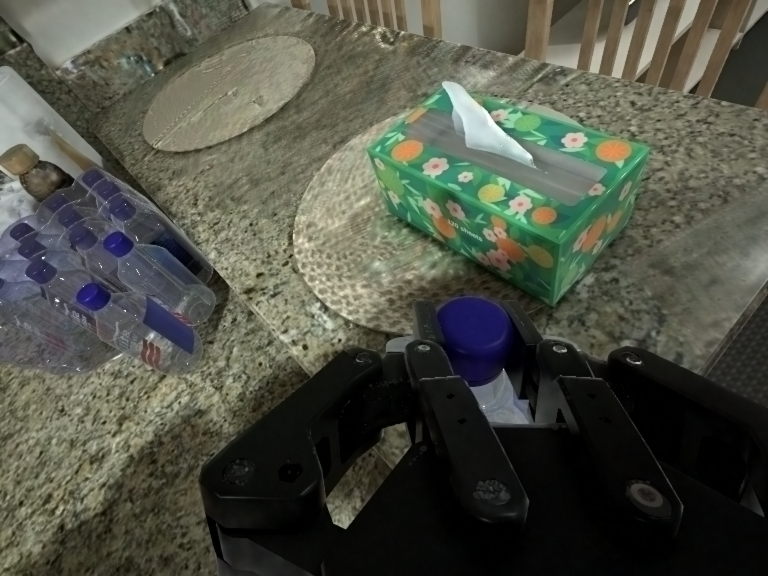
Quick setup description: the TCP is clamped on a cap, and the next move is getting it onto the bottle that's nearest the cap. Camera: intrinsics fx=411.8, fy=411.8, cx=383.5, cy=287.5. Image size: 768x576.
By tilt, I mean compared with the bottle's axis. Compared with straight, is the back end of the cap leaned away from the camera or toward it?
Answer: Away from the camera

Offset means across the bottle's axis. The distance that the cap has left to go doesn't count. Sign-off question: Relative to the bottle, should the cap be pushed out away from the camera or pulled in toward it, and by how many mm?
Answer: Out away from the camera, 4.8 mm

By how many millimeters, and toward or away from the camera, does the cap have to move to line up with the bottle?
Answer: 4.8 mm away from the camera.

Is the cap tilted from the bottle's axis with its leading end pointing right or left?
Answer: Left

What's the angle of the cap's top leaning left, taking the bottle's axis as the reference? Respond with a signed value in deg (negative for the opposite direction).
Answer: -15

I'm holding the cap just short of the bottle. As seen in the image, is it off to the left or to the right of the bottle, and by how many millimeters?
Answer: To the left, 2.0 mm

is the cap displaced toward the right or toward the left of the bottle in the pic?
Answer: toward the left

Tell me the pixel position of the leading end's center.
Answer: (466, 354)

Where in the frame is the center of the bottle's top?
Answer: (474, 365)

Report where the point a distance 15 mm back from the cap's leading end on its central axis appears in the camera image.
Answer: (472, 331)

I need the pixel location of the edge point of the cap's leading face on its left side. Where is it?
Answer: (430, 356)

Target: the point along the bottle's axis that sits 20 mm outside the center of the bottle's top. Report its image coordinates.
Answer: (470, 346)

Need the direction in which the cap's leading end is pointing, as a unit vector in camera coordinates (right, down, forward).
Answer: [0.02, 0.70, 0.72]

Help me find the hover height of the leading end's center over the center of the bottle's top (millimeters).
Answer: 22.7 mm

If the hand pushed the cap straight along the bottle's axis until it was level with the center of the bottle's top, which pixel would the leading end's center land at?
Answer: (472, 376)
